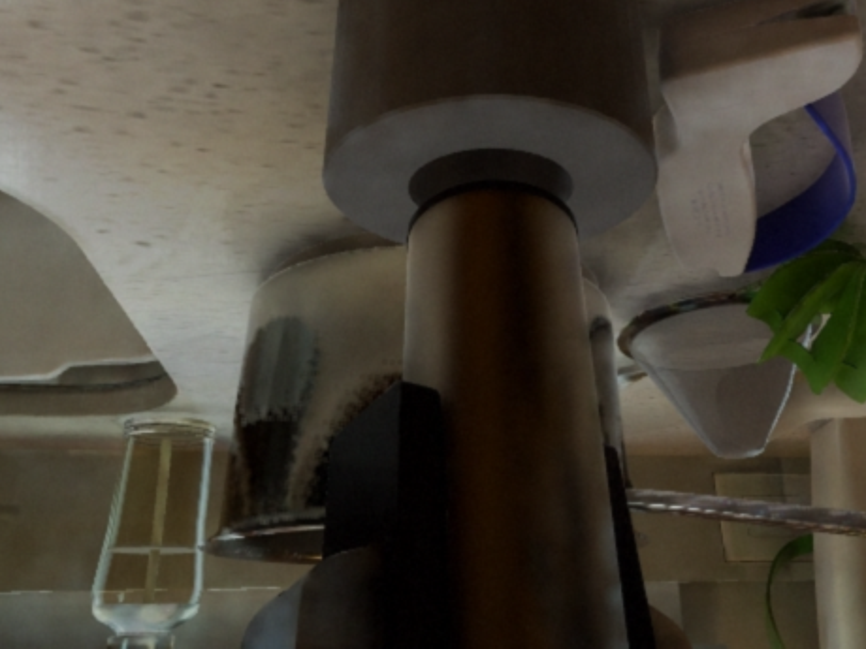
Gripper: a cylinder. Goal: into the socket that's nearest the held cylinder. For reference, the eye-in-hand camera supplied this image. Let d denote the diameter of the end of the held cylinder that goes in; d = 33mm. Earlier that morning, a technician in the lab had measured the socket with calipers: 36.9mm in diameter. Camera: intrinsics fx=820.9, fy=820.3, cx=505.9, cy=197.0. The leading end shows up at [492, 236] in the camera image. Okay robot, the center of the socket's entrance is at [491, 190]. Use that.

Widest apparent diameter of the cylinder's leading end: 170 px
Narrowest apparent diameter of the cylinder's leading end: 107 px
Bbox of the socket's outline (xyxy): [408, 148, 573, 226]
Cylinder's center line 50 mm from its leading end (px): [502, 496]
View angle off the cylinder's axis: 52 degrees
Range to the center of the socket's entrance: 18.2 cm
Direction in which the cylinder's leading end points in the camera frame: [-0.04, -0.76, 0.65]
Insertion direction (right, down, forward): [-0.02, -0.89, 0.46]
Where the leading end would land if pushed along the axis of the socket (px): [491, 150]
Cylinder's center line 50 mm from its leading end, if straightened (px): [496, 514]

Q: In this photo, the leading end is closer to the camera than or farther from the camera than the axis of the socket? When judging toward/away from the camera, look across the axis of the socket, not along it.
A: Closer

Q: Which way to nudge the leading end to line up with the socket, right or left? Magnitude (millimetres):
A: Left, 0.2 mm

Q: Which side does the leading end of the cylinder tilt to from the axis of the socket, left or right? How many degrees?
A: Left, 1 degree

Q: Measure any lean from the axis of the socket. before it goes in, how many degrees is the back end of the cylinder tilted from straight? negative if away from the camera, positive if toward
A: +14°

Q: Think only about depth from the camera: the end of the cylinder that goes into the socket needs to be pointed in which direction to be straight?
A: Toward the camera
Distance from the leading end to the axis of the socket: 17.6 mm
